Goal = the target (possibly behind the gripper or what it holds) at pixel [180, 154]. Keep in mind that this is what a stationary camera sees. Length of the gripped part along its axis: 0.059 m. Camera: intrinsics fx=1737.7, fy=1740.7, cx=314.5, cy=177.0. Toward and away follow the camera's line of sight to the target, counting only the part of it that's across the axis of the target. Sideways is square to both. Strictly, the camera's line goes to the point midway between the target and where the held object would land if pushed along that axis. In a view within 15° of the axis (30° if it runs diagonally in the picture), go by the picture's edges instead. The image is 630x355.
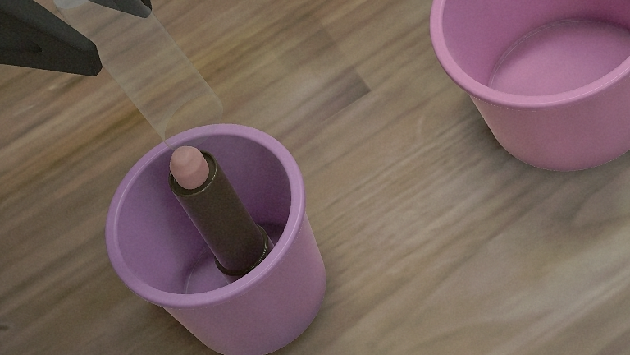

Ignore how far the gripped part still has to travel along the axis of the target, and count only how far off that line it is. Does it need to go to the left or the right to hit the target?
left

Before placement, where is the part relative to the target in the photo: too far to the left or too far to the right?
It's too far to the right.

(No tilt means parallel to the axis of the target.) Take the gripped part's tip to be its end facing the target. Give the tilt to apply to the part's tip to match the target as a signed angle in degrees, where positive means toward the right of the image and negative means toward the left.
-5°

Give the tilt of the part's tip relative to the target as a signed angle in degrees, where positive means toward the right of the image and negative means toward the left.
+5°

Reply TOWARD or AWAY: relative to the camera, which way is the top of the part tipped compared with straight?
AWAY

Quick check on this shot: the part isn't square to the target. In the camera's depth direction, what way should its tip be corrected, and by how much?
Away from the camera, 12°

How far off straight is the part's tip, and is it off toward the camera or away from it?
12°, toward the camera

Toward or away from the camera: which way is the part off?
Away from the camera

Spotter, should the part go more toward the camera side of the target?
Yes

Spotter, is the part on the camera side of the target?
No
